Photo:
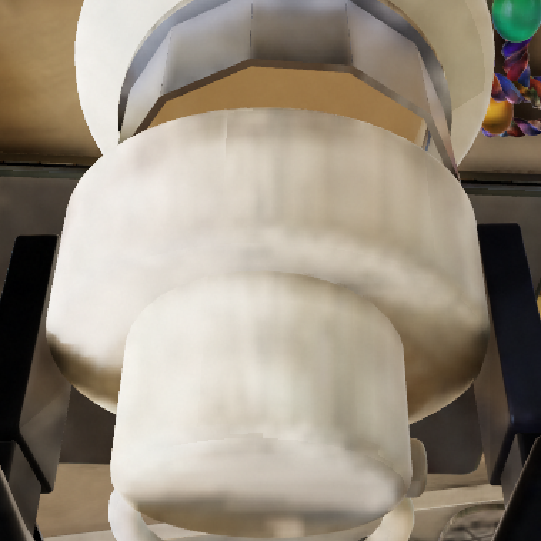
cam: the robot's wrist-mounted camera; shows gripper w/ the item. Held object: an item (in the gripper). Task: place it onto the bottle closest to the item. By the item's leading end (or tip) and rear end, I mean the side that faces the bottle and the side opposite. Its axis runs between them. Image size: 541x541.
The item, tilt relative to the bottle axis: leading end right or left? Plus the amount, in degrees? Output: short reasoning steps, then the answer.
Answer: Leading end at [271, 243]
30 mm back along its center line: [267, 401]
If it were straight, that would be at [269, 377]
The difference has a component of 2.2 px left
At about 6.53 px/mm, that's 2.2 / 6.53 = 0.3 mm
Its rear end leans asin(0.3 / 30) = 1° that way, so its leading end points right
Answer: right, 1°

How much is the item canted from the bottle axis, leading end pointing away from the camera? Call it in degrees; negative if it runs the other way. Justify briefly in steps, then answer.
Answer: If it were straight, the item would be seen about 42° from end-on
It's seen about 56° from end-on
Its rear end leans 56 - 42 = 14° away from the camera, so its leading end points towards the camera
Answer: -14

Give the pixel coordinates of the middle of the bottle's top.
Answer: [285, 209]

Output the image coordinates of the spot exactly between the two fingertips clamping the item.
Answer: [269, 232]

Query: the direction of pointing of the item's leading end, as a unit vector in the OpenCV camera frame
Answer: [0.01, -0.83, 0.56]

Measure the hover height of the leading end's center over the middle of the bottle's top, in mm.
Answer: 9.6 mm

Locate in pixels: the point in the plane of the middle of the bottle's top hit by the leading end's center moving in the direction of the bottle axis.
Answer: [271, 207]

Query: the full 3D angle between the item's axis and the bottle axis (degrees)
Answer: 13°
